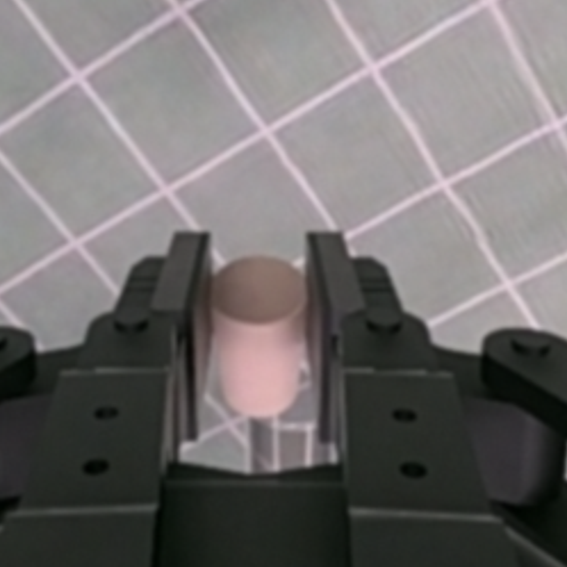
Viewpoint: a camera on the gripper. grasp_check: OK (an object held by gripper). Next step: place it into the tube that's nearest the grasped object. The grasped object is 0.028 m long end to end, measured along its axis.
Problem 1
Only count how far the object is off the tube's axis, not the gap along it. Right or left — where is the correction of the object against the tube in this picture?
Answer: Right

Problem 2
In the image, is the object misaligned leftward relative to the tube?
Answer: Yes

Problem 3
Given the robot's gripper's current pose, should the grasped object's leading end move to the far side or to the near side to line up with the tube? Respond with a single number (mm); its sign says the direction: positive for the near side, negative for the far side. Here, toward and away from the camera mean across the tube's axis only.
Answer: -0.8

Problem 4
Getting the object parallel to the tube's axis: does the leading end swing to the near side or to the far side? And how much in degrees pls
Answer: 8° to the near side

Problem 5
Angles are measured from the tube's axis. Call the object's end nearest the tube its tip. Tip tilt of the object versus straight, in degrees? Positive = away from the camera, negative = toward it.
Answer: +8°
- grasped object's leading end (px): (259, 388)
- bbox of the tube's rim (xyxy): [250, 364, 334, 422]
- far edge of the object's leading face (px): (260, 358)
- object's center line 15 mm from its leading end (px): (259, 336)
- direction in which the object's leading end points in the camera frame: [0.03, 0.83, 0.56]
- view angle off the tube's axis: 48°
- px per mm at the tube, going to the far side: 3.4
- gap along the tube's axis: 1.7 mm
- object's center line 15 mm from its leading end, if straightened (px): (259, 328)
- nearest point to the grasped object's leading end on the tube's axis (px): (292, 385)
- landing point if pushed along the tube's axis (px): (260, 394)
